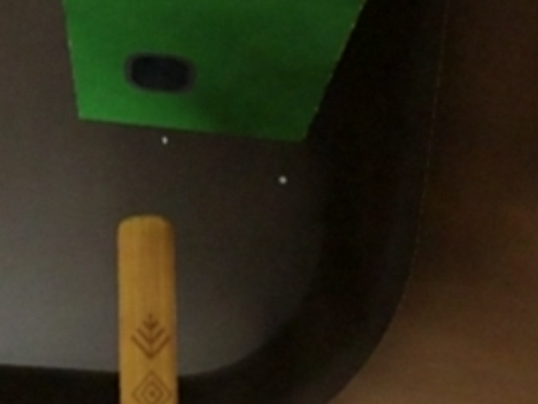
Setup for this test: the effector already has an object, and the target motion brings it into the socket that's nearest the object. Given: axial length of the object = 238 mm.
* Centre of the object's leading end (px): (145, 223)
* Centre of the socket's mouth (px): (159, 74)
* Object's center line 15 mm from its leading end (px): (147, 339)
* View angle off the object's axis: 70 deg
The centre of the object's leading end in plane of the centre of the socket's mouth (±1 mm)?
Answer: No
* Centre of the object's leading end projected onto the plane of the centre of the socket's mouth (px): (162, 62)
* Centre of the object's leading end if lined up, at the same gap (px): (143, 230)
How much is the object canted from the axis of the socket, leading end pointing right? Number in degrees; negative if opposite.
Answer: -7
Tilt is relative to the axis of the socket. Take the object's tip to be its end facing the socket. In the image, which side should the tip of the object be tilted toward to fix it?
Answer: Right
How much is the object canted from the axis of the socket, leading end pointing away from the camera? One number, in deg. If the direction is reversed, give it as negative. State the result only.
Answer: 0
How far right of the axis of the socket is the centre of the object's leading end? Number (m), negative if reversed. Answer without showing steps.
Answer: 0.000
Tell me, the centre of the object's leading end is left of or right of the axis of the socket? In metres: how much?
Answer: 0.000 m
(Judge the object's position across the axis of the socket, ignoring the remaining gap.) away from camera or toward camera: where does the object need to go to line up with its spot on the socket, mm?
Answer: away from camera, 3 mm
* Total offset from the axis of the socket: 0.003 m
